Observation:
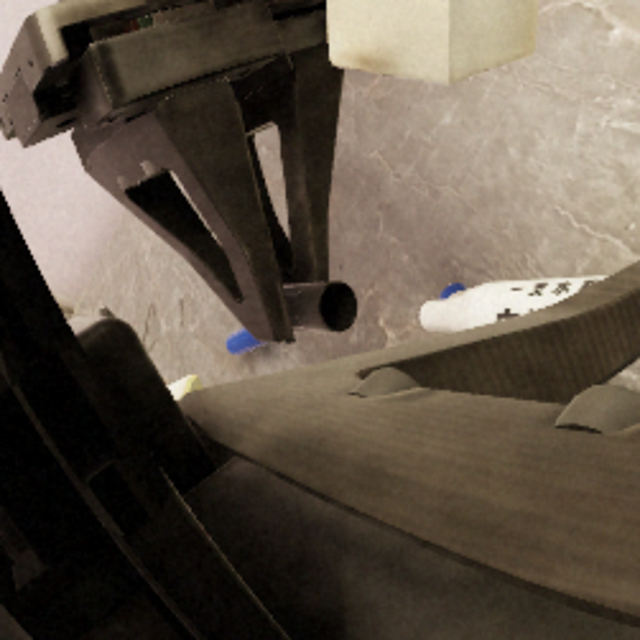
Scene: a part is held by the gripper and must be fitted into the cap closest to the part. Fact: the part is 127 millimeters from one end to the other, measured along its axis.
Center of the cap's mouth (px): [338, 306]
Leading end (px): [417, 315]
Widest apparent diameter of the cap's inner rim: 45 px
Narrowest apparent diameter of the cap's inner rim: 35 px
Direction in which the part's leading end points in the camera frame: [-0.60, 0.02, 0.80]
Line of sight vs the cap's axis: 39 deg
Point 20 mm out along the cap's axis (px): [389, 305]
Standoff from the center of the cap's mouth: 32.3 mm
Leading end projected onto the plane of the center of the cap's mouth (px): [330, 315]
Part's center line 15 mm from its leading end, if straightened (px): [468, 315]
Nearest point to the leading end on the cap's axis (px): [425, 305]
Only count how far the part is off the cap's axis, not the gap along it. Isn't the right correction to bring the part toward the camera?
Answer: No
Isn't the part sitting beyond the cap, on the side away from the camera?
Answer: No
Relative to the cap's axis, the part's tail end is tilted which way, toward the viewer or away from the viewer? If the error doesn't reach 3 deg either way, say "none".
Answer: Toward
